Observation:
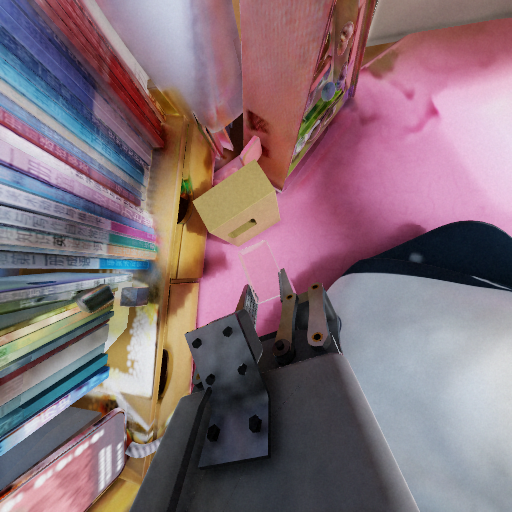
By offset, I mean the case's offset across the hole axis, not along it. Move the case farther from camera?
Yes
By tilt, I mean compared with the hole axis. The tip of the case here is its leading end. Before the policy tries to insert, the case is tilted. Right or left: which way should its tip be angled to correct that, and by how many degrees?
Left, 8 degrees
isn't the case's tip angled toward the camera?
no
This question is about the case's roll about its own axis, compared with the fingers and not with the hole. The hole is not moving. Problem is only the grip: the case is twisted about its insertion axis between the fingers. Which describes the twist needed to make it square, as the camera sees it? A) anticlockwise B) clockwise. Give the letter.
A
